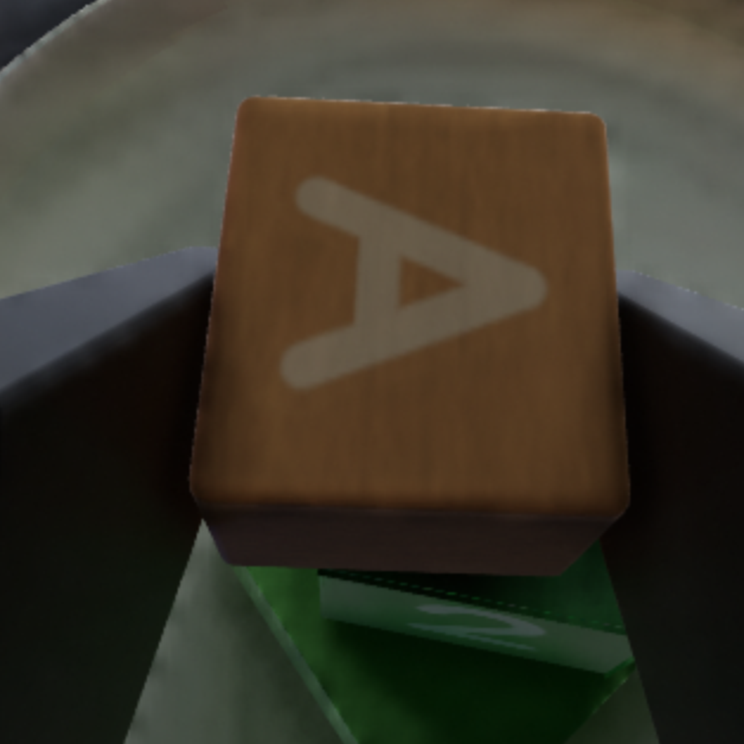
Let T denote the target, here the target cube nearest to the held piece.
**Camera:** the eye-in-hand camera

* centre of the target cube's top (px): [513, 423]
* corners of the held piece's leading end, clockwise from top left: [255, 227], [555, 241], [567, 579], [217, 567]
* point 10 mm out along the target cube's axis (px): [526, 392]
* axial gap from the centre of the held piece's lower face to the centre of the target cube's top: 5 mm
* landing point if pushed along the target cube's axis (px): [398, 407]
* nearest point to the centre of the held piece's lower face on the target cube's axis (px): [520, 407]
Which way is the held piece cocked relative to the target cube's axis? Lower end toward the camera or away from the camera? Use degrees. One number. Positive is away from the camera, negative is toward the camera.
1.0
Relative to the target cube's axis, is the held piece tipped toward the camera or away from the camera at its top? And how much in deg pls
toward, 1.0°
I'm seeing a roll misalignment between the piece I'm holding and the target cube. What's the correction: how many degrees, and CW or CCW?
8.1° CW
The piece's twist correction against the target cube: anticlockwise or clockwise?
The twist correction is clockwise.
